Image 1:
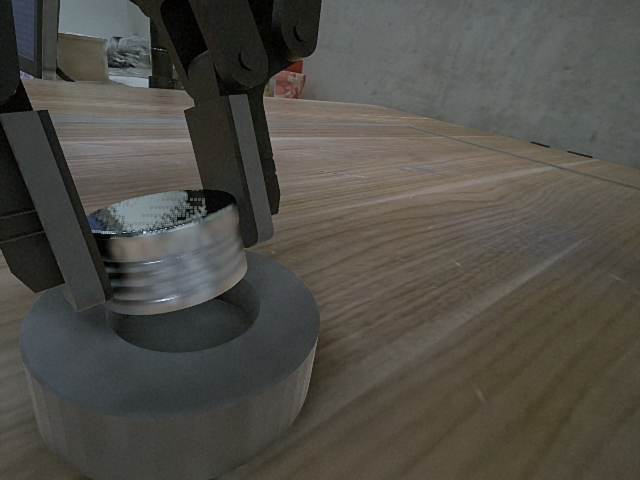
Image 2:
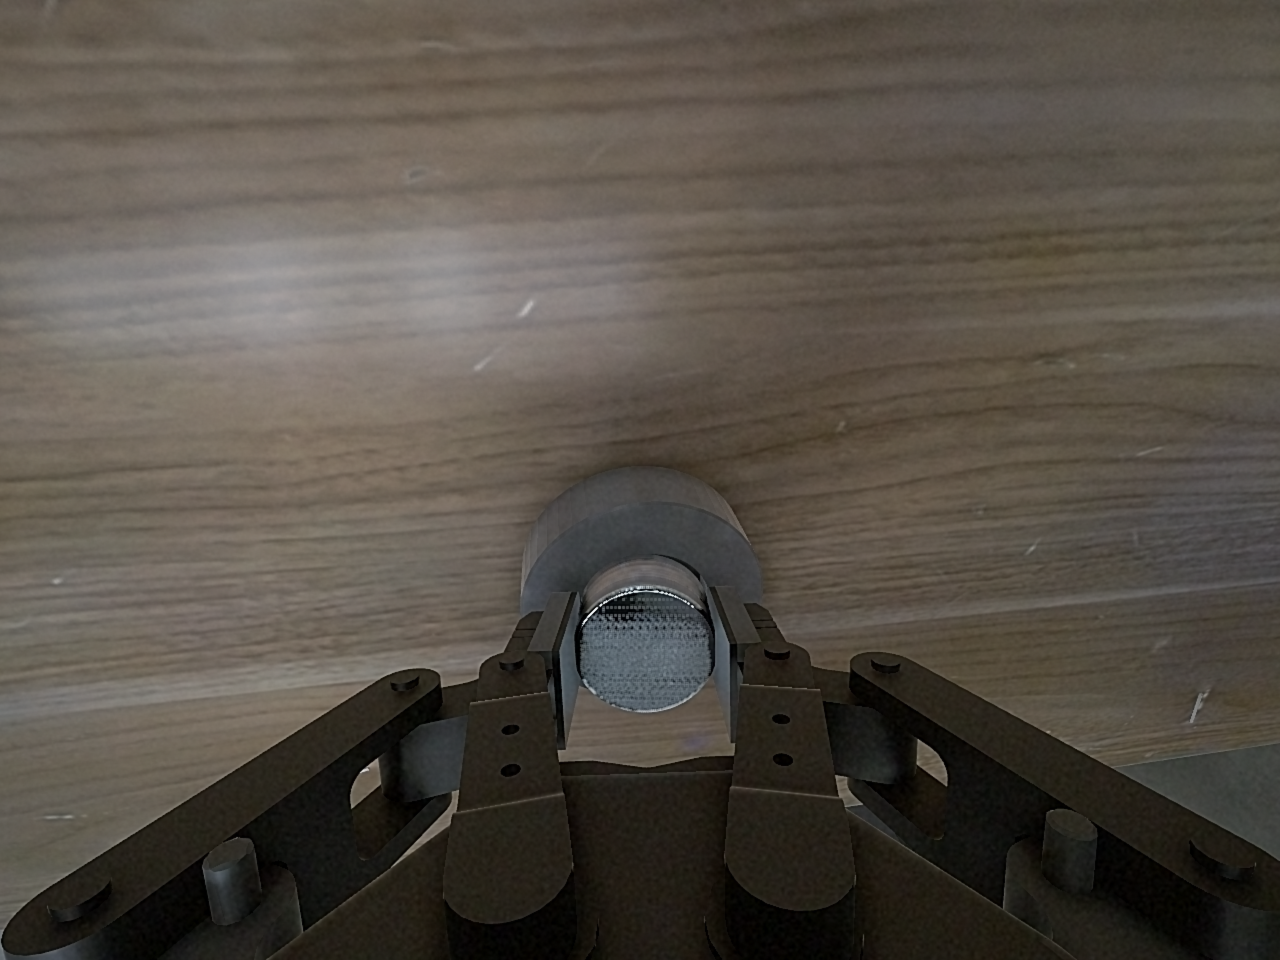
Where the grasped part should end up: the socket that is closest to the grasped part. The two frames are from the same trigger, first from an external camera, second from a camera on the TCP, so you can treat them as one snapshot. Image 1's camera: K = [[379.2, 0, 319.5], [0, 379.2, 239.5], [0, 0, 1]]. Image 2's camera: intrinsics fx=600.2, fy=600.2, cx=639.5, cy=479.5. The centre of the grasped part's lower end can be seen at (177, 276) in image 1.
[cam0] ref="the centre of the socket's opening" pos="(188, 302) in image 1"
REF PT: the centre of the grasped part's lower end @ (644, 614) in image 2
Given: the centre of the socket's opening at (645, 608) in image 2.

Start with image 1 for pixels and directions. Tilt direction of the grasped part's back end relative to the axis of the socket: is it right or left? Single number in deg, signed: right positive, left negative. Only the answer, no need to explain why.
-12
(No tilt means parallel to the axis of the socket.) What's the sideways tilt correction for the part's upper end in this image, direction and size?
Right, 12°
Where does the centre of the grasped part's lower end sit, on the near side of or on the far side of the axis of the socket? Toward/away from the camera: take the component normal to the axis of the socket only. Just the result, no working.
far side
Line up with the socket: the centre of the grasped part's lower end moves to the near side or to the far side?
near side
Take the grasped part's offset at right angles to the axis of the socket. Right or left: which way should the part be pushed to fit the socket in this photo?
It should be pushed to the right.
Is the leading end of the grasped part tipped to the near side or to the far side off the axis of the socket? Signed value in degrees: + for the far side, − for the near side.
-8
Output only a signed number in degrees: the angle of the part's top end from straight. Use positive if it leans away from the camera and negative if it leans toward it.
8
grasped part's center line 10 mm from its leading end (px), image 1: (168, 240)
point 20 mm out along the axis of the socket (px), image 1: (188, 232)
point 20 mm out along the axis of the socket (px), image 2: (656, 660)
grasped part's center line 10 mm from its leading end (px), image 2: (644, 633)
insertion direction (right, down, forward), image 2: [-0.14, -0.47, 0.87]
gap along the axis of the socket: 6.1 mm
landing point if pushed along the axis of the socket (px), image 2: (640, 599)
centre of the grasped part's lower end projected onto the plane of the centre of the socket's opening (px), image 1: (177, 296)
